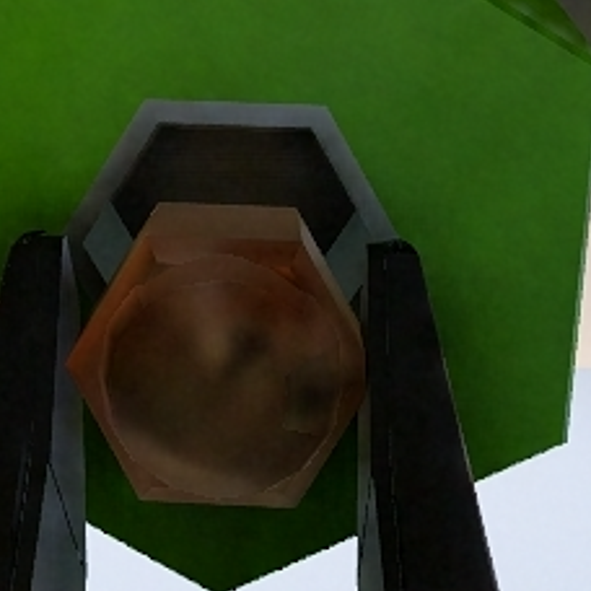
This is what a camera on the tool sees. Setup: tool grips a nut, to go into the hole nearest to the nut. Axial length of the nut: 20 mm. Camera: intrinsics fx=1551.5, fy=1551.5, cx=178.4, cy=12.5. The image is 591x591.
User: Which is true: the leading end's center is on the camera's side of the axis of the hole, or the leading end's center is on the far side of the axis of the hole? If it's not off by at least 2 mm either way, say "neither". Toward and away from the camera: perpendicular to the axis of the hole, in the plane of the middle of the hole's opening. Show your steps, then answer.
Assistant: Leading end at (224, 319), hole at (231, 249)
Gap along the axis ≈ 2.1 mm
Pushed straight in, it lands at (224, 306)
Its miss has a component of 57.2 px away from the camera
Scale that way ≈ 12.8 px/mm
Offset = 57.2 / 12.8 = 4.5 mm
Answer: Far side

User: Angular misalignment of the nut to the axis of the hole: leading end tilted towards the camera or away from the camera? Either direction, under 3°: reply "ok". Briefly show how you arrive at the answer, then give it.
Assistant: If it were straight, the nut would be seen about 26° from end-on
It's seen about 13° from end-on
Its back end leans 26 - 13 = 13° towards the camera, so its leading end points away from the camera
Answer: Away

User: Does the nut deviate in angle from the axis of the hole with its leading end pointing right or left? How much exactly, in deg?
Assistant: 0°

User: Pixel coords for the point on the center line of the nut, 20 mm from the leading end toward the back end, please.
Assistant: (219, 400)

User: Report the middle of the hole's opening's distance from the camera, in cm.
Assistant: 11.2 cm

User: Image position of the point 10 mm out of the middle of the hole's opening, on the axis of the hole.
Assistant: (230, 311)

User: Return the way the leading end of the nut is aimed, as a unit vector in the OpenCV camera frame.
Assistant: [0.04, -0.04, 1.00]

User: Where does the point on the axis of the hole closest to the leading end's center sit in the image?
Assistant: (231, 261)
